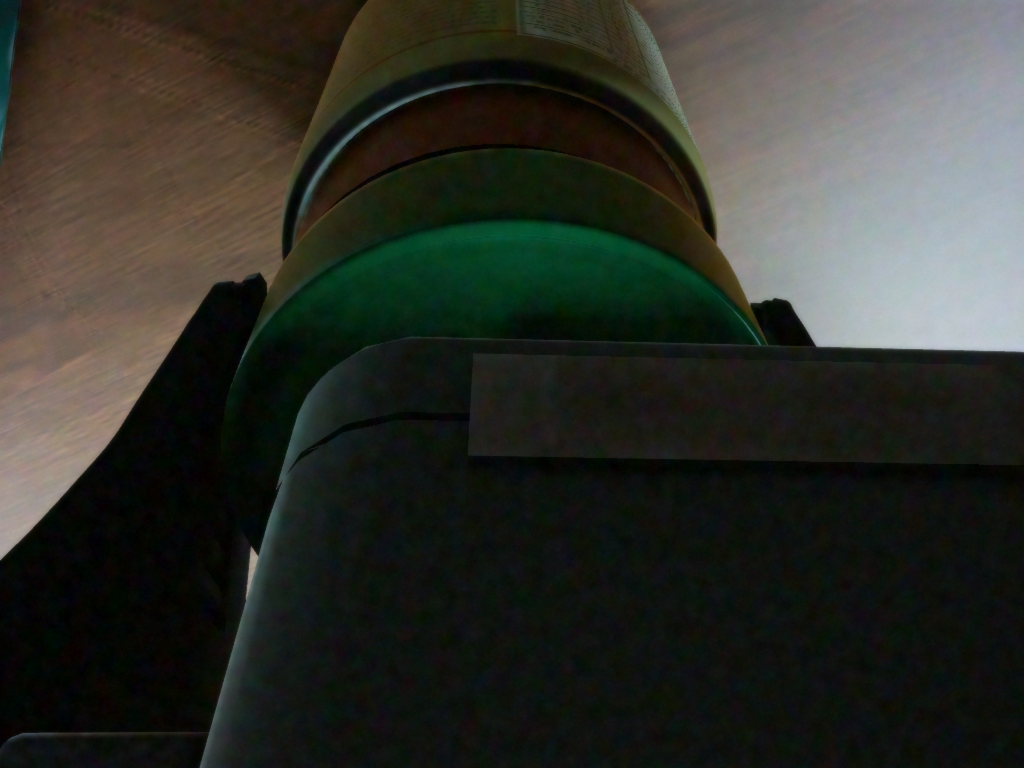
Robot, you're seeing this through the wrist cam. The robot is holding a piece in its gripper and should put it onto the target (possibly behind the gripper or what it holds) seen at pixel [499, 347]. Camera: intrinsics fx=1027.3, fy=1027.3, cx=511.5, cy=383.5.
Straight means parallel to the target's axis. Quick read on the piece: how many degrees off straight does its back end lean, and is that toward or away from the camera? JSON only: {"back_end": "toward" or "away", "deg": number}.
{"back_end": "toward", "deg": 4.3}
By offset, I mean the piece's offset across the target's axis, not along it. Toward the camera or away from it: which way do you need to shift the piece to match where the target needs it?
Toward
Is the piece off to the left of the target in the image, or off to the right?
It's off to the right.
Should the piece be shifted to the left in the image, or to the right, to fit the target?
It should be shifted to the left.
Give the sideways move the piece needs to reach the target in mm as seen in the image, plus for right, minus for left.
-1 mm
